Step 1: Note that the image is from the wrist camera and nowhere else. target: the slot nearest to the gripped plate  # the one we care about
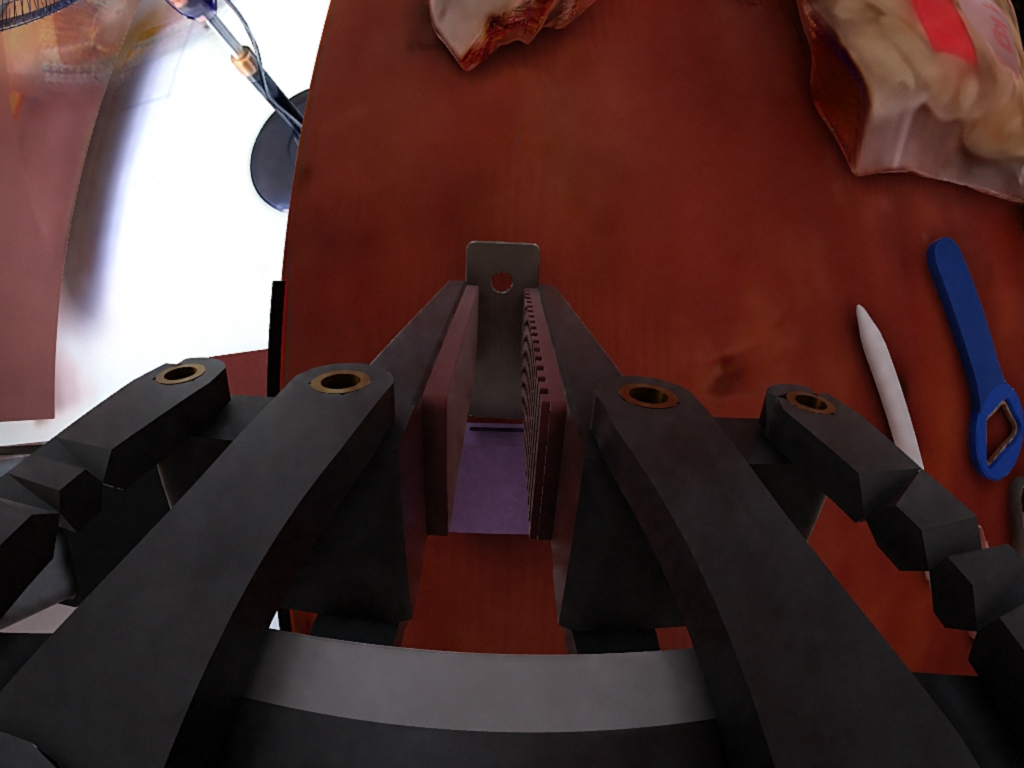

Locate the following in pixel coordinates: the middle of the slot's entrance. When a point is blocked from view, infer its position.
(504, 429)
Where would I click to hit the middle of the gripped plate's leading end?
(496, 417)
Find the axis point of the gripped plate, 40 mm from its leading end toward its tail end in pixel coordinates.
(502, 274)
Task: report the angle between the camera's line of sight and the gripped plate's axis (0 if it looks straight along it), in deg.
61.2°
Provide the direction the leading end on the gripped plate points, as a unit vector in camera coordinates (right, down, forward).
[-0.05, 0.91, 0.42]
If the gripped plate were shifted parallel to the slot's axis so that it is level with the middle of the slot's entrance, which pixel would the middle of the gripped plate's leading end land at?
(496, 429)
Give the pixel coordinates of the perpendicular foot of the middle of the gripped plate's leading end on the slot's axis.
(504, 417)
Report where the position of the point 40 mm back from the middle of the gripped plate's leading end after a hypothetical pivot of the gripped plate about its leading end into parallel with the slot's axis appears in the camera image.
(499, 271)
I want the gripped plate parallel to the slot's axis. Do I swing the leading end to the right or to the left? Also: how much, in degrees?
right, 0.9°
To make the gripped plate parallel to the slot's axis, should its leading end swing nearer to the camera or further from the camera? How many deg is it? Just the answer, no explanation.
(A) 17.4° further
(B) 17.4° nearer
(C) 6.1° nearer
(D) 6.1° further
C
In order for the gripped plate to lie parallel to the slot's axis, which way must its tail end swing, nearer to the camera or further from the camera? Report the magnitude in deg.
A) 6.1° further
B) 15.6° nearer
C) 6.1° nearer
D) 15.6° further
A
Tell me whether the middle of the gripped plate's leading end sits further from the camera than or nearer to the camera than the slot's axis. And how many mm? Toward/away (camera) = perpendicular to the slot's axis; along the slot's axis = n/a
nearer, 0.2 mm
